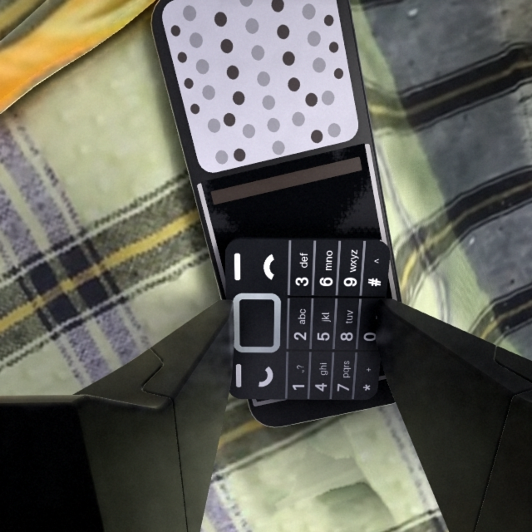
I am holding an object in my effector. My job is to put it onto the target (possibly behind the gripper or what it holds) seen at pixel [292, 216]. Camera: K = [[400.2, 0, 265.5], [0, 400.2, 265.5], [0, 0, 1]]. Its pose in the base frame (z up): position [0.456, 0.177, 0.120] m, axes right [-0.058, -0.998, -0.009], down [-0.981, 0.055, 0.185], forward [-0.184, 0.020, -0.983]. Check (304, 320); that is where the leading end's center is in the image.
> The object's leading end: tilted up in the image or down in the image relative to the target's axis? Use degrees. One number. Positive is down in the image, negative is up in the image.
-5
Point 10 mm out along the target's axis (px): (295, 219)

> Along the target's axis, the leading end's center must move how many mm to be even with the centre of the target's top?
Hard to tell when looking along the axis: about 0 to 9 mm. A side view would help.

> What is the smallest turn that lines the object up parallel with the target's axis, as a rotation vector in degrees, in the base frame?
[0, 5, 0]

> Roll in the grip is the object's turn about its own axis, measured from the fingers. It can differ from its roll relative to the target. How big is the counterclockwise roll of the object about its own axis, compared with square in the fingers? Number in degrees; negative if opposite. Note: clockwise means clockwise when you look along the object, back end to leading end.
-1

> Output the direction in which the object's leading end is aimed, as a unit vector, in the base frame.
[0.08, 0.00, -1.00]
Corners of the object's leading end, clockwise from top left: (225, 236), (388, 238), (374, 394), (228, 393)

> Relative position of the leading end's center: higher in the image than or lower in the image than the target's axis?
Lower

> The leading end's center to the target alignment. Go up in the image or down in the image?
Up

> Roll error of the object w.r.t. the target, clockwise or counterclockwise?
Clockwise
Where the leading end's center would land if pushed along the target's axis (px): (303, 316)
